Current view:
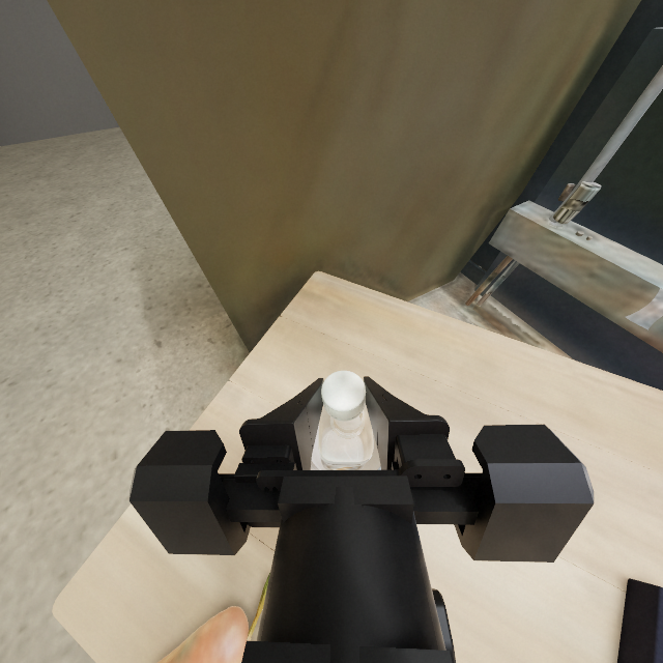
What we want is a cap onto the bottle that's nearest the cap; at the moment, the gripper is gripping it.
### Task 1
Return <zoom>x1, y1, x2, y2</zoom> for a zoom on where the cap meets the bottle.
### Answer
<zoom>280, 360, 390, 470</zoom>
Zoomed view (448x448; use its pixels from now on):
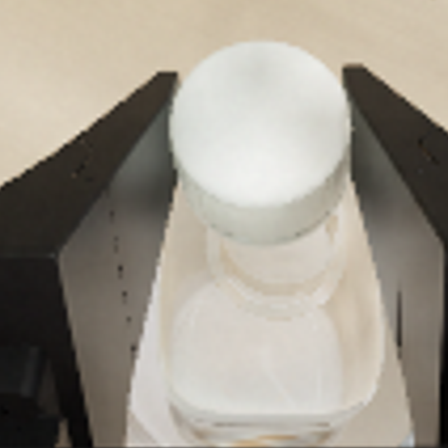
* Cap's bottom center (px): [263, 163]
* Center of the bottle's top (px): [280, 218]
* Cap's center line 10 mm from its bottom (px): [261, 140]
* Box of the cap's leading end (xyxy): [179, 86, 349, 248]
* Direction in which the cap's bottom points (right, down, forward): [0.08, 0.64, 0.76]

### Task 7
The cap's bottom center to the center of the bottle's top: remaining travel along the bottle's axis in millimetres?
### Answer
Can't tell exactly from this far: roughly 0 to 17 mm. A closer look would help.
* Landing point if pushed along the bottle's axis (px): [261, 184]
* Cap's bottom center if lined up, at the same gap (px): [284, 198]

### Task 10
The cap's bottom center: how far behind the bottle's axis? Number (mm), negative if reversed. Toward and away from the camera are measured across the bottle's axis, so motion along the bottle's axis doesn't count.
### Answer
5.9

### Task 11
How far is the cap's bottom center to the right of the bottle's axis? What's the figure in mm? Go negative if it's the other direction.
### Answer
-4.8

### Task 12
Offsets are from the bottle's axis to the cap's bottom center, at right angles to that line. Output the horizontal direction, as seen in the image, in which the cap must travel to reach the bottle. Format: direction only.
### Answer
right

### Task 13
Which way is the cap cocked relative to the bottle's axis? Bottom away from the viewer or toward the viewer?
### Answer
Toward

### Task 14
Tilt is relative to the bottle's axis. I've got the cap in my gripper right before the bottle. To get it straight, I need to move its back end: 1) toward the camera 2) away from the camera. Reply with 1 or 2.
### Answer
1
